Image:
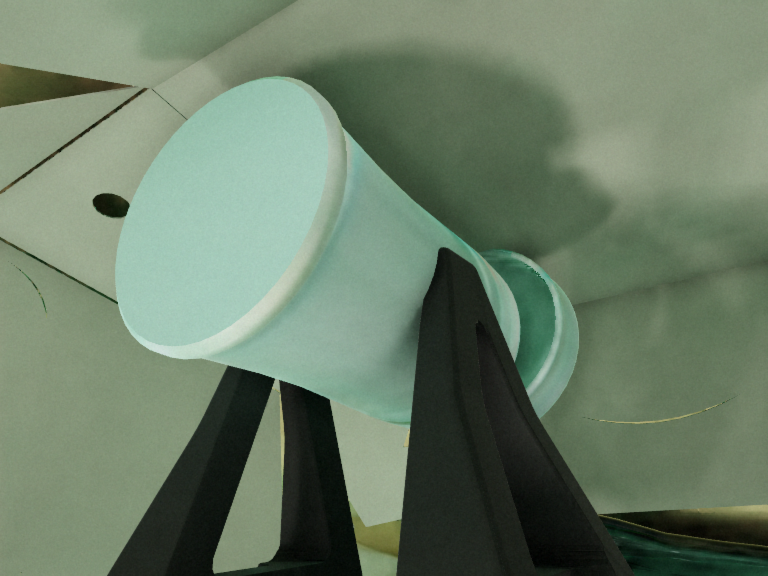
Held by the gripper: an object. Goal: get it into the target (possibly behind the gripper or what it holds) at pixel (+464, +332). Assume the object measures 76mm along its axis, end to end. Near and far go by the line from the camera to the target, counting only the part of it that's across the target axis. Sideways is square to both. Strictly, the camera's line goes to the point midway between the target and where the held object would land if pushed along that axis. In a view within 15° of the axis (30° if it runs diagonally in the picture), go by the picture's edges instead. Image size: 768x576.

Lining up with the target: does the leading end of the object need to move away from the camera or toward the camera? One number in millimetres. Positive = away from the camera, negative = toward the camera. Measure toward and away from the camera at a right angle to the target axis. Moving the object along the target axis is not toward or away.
-3.2

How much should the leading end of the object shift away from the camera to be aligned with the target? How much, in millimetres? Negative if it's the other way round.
-3.2

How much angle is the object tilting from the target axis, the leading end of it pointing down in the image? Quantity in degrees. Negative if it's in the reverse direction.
-5

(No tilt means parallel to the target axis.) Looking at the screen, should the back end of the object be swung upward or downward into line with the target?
upward

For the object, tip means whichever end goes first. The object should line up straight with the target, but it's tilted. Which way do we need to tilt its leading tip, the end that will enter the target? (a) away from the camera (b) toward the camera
b

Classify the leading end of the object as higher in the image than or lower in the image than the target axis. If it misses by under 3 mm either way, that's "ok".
Lower
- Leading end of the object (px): [433, 339]
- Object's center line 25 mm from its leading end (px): [380, 307]
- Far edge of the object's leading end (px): [381, 291]
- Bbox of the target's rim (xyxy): [386, 252, 554, 421]
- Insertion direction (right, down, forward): [0.54, 0.48, 0.69]
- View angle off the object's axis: 34 degrees
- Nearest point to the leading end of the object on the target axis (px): [458, 326]
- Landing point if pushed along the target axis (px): [440, 344]
